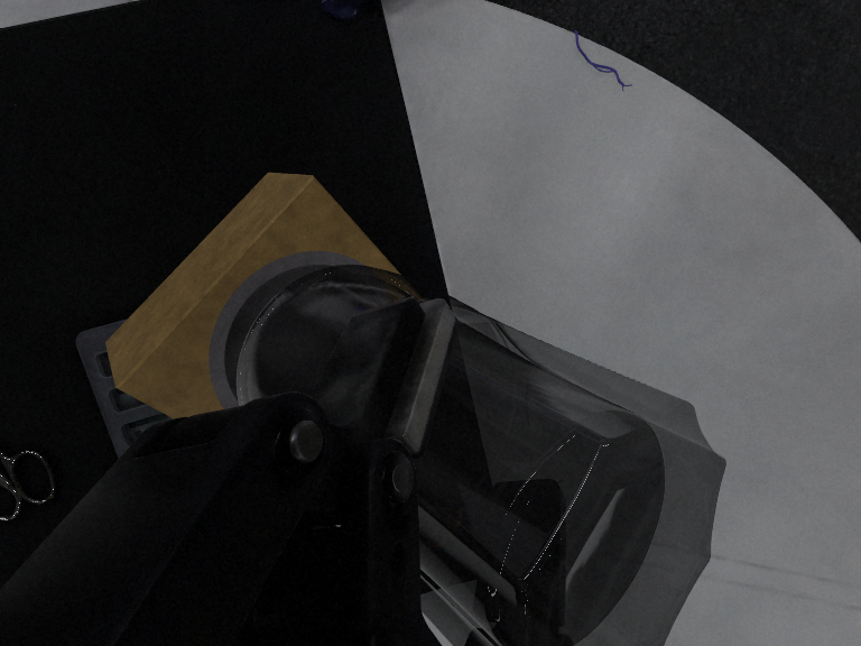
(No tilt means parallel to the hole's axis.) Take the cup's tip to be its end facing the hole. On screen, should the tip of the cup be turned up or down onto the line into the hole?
up
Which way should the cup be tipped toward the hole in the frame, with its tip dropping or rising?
rising
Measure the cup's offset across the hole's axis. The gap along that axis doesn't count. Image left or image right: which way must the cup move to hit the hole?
Image right
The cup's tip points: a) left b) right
b
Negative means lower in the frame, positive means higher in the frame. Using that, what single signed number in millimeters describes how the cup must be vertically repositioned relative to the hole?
-10.2 mm
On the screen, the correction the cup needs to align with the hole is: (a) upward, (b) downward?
(b) downward
